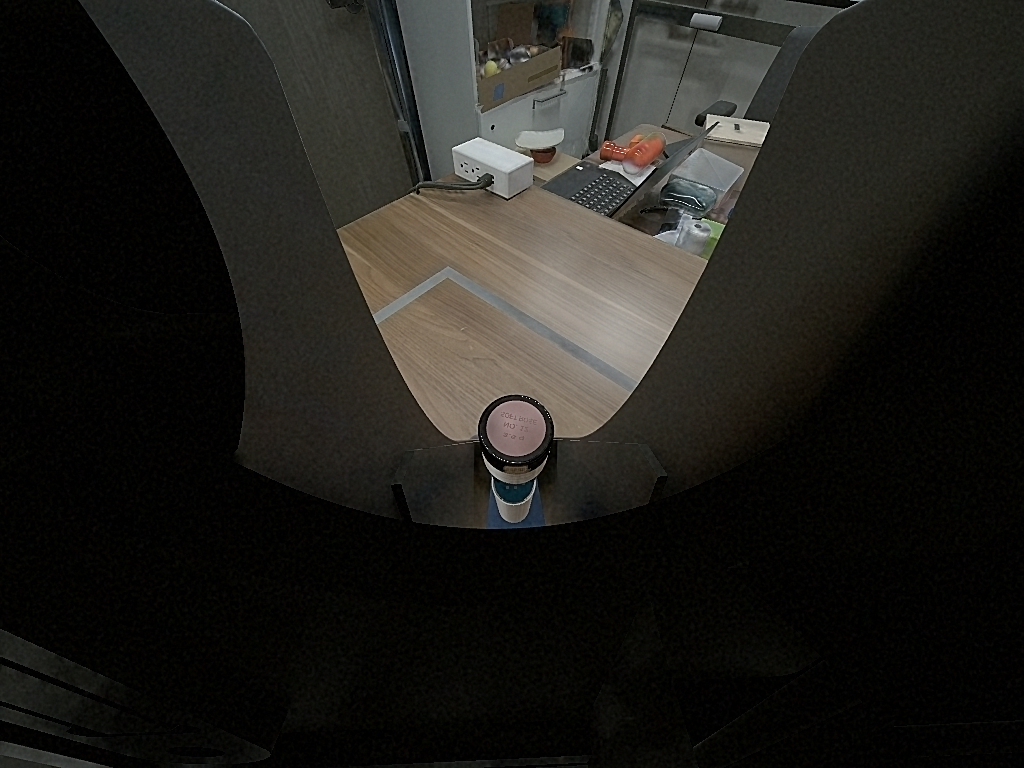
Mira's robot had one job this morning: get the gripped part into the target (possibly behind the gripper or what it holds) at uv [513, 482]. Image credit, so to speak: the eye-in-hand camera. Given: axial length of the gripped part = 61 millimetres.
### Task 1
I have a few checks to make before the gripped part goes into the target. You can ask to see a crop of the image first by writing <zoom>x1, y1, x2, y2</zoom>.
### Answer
<zoom>460, 420, 590, 550</zoom>
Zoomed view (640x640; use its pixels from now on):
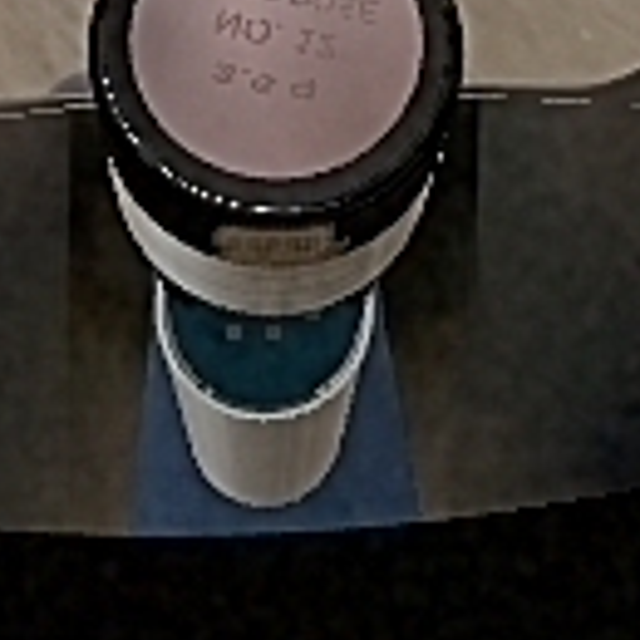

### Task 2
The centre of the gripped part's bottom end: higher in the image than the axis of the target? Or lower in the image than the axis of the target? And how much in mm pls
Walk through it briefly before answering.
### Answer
Bottom at x=264, y=307, target at x=264, y=305
Gap along the axis ≈ 5.9 mm
Pushed straight in, it lands at x=265, y=324
Its miss has a component of 18.9 px toward the bottom of the picture
Scale that way ≈ 11.73 px/mm
Offset = 18.9 / 11.73 = 1.6 mm
Answer: lower, 1.6 mm

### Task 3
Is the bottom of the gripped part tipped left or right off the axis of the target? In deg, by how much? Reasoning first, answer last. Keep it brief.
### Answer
Bottom at x=264, y=307
50 mm back along its center line: x=273, y=107
If it were straight, that would be at x=264, y=82
The difference has a component of 8.8 px right
At about 18.17 px/mm, that's 8.8 / 18.17 = 0.5 mm
Its upper end leans asin(0.5 / 50) = 1° that way, so its bottom points left
Answer: left, 1°

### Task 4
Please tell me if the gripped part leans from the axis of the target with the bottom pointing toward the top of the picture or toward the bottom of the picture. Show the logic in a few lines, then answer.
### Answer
Bottom at x=264, y=307
50 mm back along its center line: x=273, y=107
If it were straight, that would be at x=264, y=82
The difference has a component of 25.0 px toward the bottom of the picture
At about 17.2 px/mm, that's 25.0 / 17.2 = 1.5 mm
Its upper end leans asin(1.5 / 50) = 2° that way, so its bottom points toward the top of the picture
Answer: up

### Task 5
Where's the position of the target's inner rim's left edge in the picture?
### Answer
x=161, y=305

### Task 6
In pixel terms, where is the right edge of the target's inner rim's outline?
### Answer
x=366, y=305

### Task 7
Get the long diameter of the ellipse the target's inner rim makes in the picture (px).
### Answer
208 px

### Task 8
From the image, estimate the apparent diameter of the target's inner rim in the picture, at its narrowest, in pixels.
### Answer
202 px

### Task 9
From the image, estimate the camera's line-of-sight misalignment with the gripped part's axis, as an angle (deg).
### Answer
12°

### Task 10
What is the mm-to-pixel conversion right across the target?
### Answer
11.4

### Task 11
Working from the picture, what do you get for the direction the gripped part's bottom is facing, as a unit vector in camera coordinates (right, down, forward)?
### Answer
[0.00, 0.50, 0.87]
